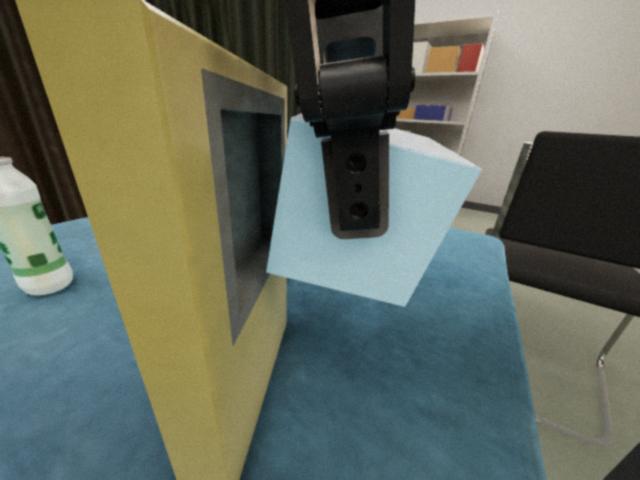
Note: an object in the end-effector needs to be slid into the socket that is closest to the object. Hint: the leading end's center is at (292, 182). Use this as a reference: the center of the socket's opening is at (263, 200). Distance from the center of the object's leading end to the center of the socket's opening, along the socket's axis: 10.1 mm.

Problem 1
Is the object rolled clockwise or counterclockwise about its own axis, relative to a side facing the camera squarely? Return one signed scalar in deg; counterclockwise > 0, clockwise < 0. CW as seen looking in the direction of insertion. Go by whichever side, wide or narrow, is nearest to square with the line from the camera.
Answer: 20
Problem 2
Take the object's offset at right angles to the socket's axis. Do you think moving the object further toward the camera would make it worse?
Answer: No
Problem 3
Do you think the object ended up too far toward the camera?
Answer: No
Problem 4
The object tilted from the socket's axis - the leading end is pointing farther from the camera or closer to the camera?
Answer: Closer
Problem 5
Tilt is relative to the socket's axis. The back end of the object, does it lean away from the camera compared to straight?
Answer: Yes
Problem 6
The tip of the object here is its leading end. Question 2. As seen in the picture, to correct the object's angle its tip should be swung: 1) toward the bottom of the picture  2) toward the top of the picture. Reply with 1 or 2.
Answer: 1
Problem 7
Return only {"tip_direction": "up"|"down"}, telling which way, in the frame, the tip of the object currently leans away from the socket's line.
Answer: {"tip_direction": "up"}
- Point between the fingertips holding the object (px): (356, 199)
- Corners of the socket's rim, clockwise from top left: (220, 108), (281, 115), (281, 239), (239, 315)
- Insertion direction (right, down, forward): [-0.99, -0.09, 0.06]
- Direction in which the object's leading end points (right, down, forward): [-0.97, -0.25, -0.03]
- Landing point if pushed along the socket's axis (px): (273, 180)
